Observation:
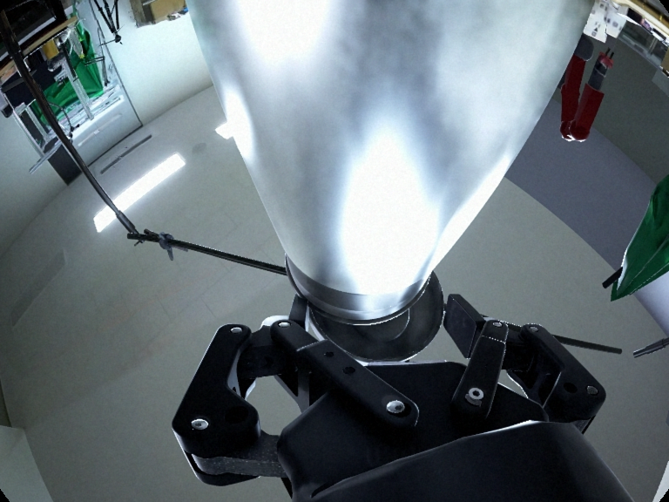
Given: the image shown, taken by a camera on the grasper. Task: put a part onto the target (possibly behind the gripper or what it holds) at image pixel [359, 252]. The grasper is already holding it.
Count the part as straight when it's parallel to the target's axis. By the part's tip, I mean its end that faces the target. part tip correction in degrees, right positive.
-4

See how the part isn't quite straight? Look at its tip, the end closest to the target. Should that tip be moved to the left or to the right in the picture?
Left

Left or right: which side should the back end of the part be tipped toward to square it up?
Right

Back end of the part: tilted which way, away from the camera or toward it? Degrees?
Toward the camera, 6°

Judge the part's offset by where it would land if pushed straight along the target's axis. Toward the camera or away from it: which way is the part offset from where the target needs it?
Toward

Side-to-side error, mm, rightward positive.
15.5 mm

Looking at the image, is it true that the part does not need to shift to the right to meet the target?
Yes
